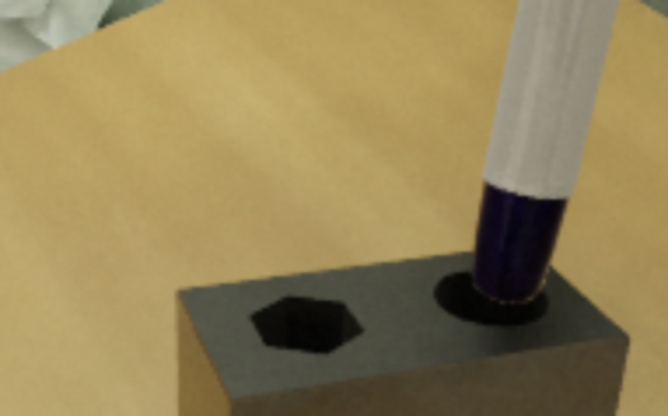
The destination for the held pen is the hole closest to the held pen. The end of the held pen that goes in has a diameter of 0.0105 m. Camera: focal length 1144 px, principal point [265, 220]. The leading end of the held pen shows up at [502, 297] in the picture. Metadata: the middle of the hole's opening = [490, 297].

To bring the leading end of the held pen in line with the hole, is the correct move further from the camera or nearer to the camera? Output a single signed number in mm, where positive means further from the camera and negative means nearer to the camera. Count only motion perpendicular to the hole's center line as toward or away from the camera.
4
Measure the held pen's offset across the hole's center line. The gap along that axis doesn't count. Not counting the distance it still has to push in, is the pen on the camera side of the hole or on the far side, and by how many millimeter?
On the camera side, 4 mm.
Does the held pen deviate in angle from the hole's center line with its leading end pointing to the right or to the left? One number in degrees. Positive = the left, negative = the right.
5
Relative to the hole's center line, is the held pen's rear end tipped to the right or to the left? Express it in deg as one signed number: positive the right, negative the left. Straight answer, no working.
5
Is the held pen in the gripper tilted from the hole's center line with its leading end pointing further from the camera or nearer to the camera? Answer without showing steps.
nearer
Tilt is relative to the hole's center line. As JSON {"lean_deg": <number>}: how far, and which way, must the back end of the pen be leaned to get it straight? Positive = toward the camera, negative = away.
{"lean_deg": 7}
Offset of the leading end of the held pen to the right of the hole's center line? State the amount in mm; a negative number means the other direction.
1
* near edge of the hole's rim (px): [487, 325]
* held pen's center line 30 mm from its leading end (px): [558, 50]
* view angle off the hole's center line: 61°
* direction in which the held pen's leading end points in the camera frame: [-0.14, 0.93, 0.34]
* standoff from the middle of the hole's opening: 2 mm
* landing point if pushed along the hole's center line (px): [499, 315]
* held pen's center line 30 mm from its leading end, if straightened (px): [532, 55]
